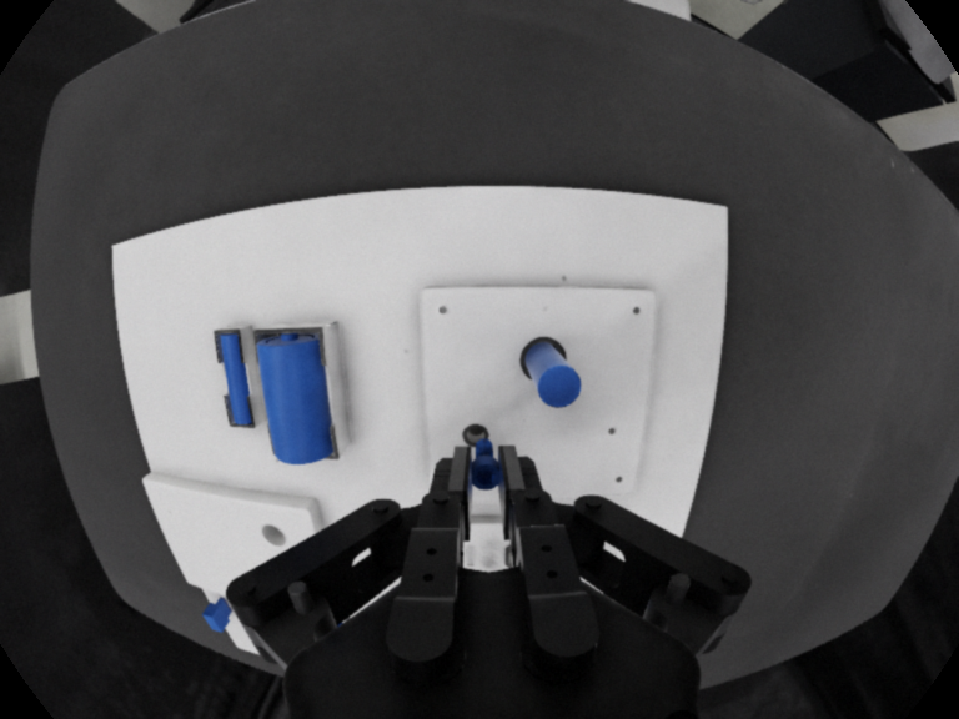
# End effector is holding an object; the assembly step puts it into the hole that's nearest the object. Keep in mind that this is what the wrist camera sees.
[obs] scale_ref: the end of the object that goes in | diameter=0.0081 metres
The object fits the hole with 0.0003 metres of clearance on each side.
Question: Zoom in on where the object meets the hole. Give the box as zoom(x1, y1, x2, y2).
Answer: zoom(420, 370, 550, 500)
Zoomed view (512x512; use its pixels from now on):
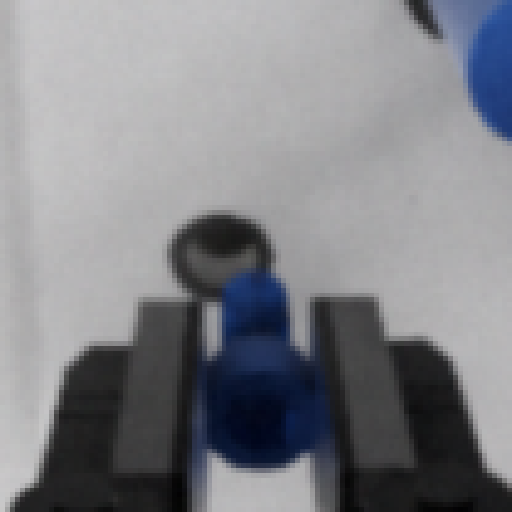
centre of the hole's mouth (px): (221,259)
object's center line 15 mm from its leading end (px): (256,360)
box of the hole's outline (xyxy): [186, 227, 257, 290]
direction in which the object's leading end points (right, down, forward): [0.00, -0.24, 0.97]
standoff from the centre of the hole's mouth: 0.007 m
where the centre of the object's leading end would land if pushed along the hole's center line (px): (254,273)

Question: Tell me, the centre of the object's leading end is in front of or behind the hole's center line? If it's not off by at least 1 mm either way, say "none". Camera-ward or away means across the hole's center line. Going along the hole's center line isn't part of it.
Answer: behind

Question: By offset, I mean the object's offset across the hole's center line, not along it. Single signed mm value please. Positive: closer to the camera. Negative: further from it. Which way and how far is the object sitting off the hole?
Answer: -2

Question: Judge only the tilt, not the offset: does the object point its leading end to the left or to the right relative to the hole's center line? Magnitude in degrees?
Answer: 1° left
